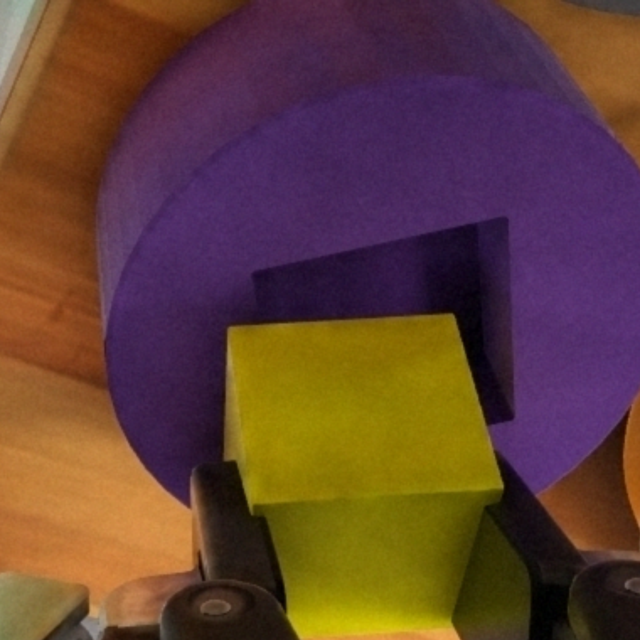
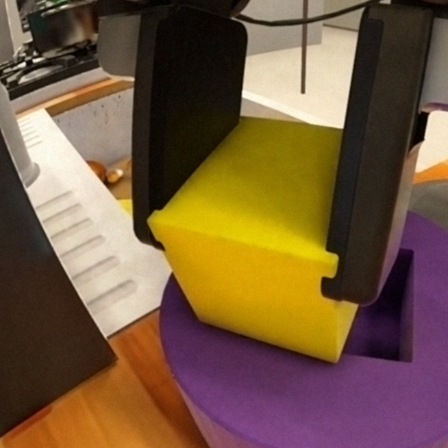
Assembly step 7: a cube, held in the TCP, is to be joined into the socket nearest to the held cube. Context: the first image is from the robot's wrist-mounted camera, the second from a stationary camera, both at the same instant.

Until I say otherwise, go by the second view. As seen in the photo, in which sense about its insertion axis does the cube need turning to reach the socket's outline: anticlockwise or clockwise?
anticlockwise

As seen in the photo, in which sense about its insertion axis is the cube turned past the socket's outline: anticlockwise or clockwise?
clockwise

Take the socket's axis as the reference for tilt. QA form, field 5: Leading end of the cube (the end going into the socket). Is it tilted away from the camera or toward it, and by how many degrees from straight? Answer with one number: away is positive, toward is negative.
10°

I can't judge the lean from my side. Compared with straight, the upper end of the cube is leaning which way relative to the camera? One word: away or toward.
toward

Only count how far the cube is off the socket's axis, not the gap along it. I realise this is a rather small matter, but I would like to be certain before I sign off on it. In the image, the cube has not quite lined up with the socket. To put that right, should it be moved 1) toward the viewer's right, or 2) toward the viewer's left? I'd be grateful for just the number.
1

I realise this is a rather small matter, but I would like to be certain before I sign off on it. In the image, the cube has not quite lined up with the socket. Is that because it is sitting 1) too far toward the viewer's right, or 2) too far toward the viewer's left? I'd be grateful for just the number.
2

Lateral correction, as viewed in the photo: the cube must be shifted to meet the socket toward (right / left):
Right

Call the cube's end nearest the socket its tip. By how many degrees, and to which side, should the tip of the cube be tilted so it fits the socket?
4° to the left

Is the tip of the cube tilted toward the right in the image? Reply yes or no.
yes

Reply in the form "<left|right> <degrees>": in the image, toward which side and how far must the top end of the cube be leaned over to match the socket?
right 4

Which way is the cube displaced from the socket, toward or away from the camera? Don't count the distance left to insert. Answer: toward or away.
toward

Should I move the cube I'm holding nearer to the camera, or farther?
I should move it farther.
